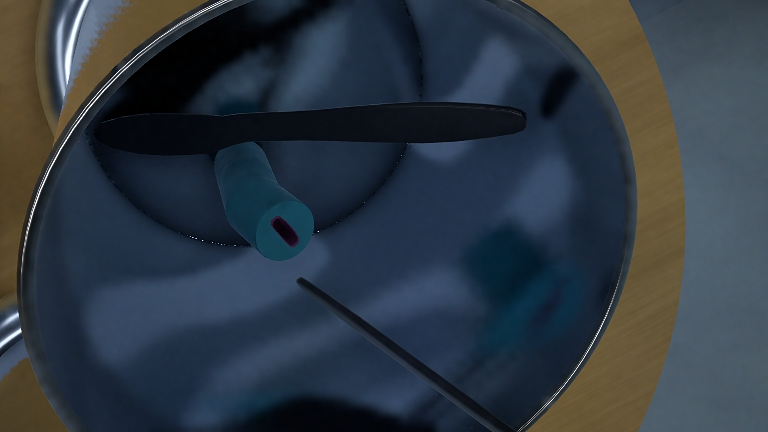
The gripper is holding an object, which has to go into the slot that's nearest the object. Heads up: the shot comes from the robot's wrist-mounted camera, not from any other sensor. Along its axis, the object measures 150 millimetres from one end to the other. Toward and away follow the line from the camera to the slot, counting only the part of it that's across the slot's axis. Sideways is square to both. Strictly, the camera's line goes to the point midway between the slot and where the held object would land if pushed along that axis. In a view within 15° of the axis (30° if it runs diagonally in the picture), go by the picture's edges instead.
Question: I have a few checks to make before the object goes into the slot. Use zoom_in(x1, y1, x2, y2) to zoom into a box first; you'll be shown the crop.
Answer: zoom_in(220, 140, 410, 330)
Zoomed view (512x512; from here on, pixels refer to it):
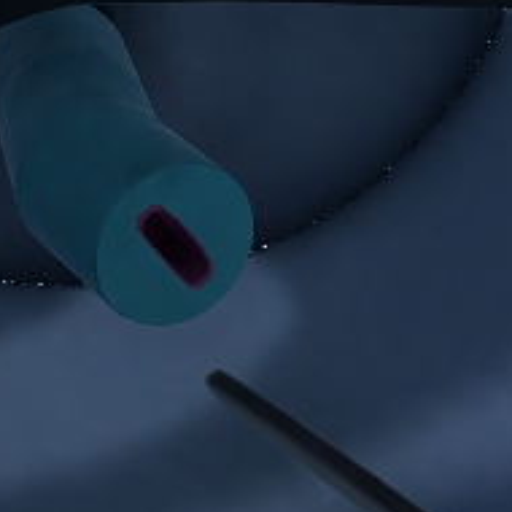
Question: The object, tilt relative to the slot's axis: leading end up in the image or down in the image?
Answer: Down
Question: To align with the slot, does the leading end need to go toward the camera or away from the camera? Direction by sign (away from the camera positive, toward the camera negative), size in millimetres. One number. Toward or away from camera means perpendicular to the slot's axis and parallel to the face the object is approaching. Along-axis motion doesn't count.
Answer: -10.0
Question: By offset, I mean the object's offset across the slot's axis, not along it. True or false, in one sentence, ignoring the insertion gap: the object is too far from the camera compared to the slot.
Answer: True, it is too far from the camera.
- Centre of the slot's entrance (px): (176, 246)
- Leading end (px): (220, 384)
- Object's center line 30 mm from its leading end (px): (368, 492)
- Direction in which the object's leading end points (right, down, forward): [-0.59, -0.31, 0.74]
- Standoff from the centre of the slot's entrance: 10.3 mm
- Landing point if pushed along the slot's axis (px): (178, 345)
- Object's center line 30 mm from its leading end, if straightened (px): (359, 510)
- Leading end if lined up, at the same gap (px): (219, 282)
